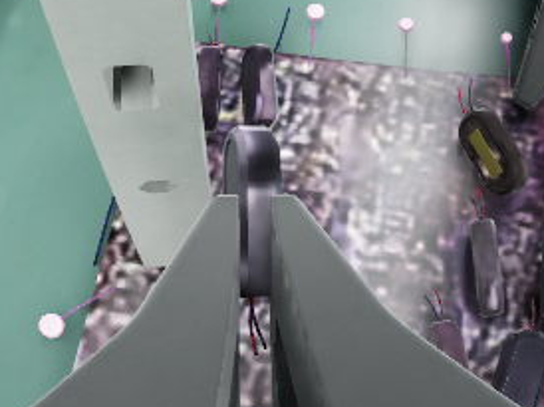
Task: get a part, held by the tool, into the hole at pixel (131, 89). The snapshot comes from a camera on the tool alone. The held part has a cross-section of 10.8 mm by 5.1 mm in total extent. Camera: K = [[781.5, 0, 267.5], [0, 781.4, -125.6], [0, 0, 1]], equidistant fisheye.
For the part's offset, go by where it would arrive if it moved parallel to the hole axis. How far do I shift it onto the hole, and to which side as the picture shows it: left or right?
14.6 mm to the left
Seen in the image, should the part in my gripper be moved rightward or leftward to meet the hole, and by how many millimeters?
Leftward, 14.6 mm
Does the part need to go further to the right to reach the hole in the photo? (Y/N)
N
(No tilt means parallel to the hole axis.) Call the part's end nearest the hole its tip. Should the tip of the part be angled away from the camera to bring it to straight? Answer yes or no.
yes
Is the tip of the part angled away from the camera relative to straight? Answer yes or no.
no
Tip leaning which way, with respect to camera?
Toward the camera.
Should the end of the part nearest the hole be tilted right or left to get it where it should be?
left
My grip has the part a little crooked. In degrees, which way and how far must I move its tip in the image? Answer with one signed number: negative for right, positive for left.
5°
